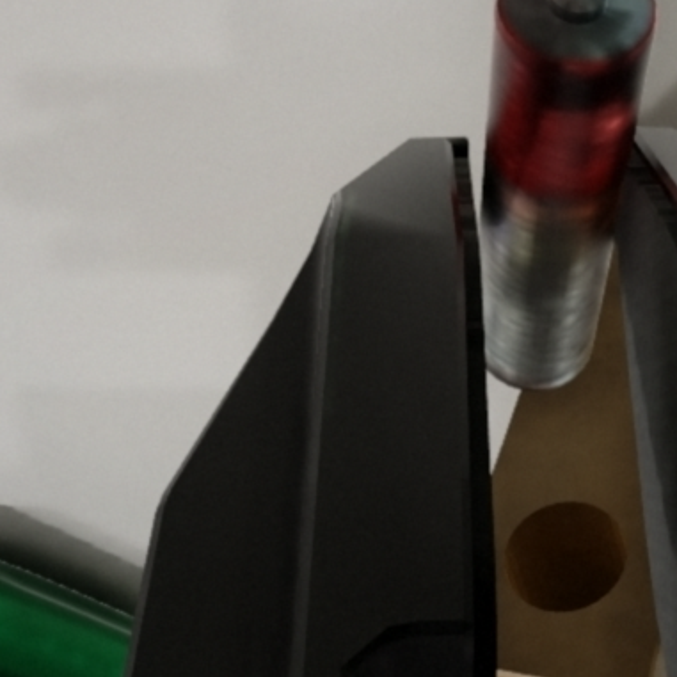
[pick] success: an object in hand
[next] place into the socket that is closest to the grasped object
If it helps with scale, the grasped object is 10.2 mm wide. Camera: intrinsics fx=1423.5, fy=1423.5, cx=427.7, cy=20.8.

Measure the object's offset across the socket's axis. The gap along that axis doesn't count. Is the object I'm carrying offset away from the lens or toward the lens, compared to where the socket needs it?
It's offset away from the lens.

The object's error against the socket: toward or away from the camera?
Away

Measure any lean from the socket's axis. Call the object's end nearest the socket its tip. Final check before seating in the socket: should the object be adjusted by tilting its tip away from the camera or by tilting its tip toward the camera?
It should be adjusted by tilting its tip 17° toward the camera.

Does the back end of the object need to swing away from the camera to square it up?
Yes

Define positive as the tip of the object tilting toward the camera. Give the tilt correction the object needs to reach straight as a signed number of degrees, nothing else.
17

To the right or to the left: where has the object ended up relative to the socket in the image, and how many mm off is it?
To the right, 3 mm

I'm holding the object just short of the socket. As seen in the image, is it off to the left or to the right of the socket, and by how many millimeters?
To the right, 3 mm

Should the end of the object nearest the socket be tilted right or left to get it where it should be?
right

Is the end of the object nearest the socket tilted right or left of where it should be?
left

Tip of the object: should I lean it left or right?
Right.
